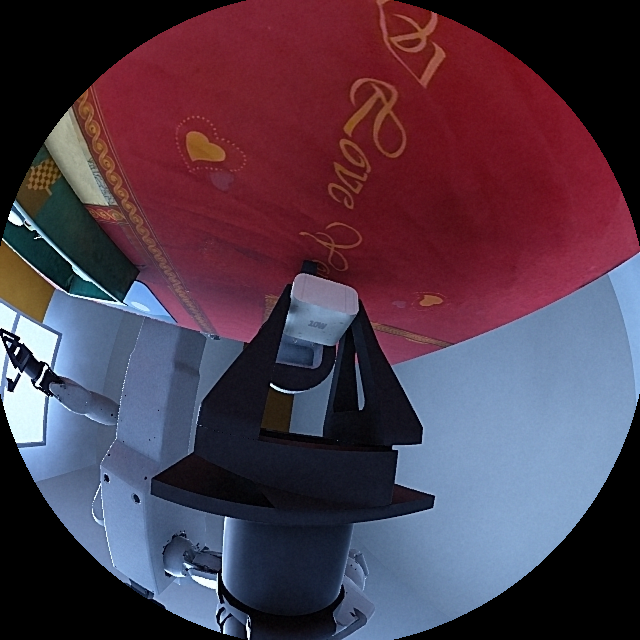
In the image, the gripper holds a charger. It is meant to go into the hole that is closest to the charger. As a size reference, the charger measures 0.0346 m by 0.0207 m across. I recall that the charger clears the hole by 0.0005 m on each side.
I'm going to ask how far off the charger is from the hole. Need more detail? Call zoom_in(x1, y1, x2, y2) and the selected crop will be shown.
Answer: zoom_in(240, 280, 360, 400)
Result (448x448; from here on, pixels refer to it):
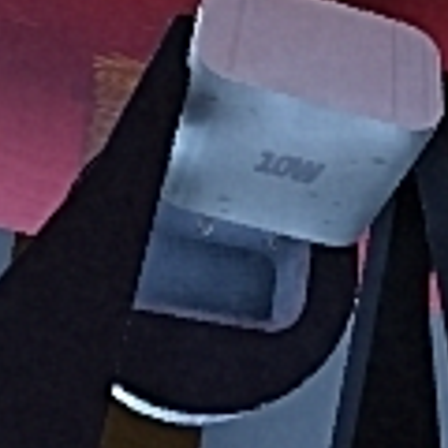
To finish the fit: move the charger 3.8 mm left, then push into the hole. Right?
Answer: No. Tilt the charger's rear end 7 degrees left and 16 degrees down in the image, pivoting on its leading end. Then make that move, and slide it straight in.
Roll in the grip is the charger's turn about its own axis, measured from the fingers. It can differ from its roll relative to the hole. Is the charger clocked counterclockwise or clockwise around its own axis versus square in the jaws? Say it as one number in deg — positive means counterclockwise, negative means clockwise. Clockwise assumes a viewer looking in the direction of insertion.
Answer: -1
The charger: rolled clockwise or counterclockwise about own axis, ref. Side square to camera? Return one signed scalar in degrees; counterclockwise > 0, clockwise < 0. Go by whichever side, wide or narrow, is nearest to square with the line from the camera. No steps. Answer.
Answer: +14
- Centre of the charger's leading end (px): (239, 227)
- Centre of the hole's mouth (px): (207, 257)
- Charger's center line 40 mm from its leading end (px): (312, 76)
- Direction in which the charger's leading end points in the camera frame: [-0.30, 0.59, 0.75]
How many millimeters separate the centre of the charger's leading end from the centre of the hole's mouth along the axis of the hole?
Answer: Unclear from nearly end-on: roughly 9 to 26 mm. A side view would settle it.
